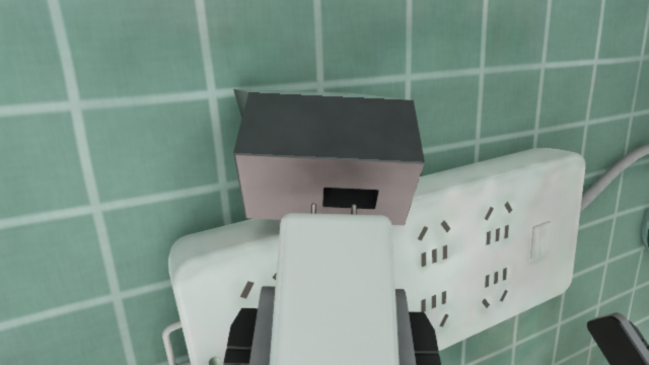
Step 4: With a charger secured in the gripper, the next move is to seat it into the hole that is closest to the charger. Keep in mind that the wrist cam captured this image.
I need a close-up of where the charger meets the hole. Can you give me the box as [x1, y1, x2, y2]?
[180, 85, 460, 365]
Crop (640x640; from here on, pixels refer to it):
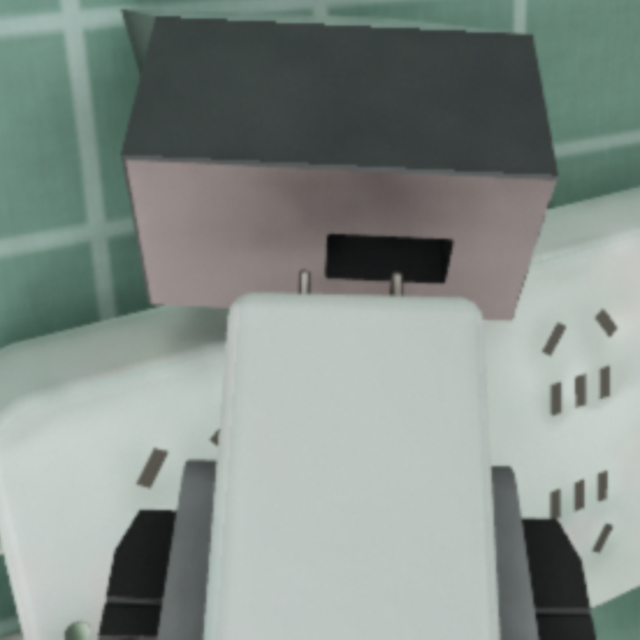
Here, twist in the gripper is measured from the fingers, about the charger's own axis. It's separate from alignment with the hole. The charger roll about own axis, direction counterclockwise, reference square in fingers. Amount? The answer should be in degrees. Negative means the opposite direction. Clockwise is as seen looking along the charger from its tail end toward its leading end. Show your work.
Across its leading end, its midline runs from (299, 277) to (401, 280)
Square in the fingers, that would run from (299, 277) to (401, 280)
So it's rolled about 0°
Answer: 0
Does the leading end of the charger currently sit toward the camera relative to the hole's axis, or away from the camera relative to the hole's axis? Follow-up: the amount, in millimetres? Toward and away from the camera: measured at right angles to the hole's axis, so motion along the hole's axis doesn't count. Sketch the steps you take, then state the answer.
Leading end at (350, 279), hole at (387, 259)
Gap along the axis ≈ 7.5 mm
Pushed straight in, it lands at (351, 237)
Its miss has a component of 21.4 px toward the camera
Scale that way ≈ 4.35 px/mm
Offset = 21.4 / 4.35 = 4.9 mm
Answer: 4.9 mm toward
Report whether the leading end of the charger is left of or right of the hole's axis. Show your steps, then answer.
Leading end at (350, 279), hole at (387, 259)
Gap along the axis ≈ 7.5 mm
Pushed straight in, it lands at (351, 237)
Its miss has a component of 36.5 px left
Scale that way ≈ 6.82 px/mm
Offset = 36.5 / 6.82 = 5.4 mm
Answer: Left
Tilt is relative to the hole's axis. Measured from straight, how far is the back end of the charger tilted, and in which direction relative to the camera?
15°, away from the camera
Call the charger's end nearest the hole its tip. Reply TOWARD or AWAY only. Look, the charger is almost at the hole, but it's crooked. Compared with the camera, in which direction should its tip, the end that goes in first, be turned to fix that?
AWAY
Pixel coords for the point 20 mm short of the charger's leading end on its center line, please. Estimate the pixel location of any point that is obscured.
(348, 420)
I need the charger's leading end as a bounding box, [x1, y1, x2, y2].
[299, 268, 403, 288]
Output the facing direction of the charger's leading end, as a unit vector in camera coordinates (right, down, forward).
[0.02, -0.90, 0.44]
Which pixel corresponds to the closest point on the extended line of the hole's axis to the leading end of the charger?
(388, 300)
